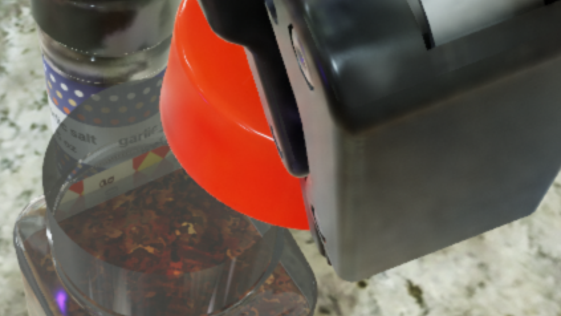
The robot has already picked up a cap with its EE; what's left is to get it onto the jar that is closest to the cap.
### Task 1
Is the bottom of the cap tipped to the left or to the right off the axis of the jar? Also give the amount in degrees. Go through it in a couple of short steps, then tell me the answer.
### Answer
Bottom at [295, 120]
10 mm back along its center line: [308, 86]
If it were straight, that would be at [302, 87]
The difference has a component of 6.2 px to the right
At about 5.16 px/mm, that's 6.2 / 5.16 = 1.2 mm
Its upper end leans asin(1.2 / 10) = 7° that way, so its bottom points to the left
Answer: Left, 7°

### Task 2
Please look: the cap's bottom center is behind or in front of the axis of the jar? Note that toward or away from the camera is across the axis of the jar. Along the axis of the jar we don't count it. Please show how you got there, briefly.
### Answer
Bottom at [295, 120], jar at [166, 167]
Gap along the axis ≈ 11.4 mm
Pushed straight on, it lands at [289, 154]
Its miss has a component of 27.9 px away from the viewer
Scale that way ≈ 3.85 px/mm
Offset = 27.9 / 3.85 = 7.2 mm
Answer: Behind

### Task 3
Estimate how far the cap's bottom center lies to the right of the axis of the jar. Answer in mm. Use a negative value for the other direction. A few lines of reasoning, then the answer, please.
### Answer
Bottom at [295, 120], jar at [166, 167]
Gap along the axis ≈ 11.4 mm
Pushed straight on, it lands at [289, 154]
Its miss has a component of 120.5 px to the right
Scale that way ≈ 4.8 px/mm
Offset = 120.5 / 4.8 = 25.1 mm
Answer: 25.1

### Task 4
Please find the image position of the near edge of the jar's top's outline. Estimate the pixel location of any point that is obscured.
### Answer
[148, 275]

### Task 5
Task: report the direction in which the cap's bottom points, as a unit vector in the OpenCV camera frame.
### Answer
[-0.21, 0.62, 0.75]

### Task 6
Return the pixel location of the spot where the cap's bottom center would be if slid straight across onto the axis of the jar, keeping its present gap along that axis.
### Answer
[167, 133]
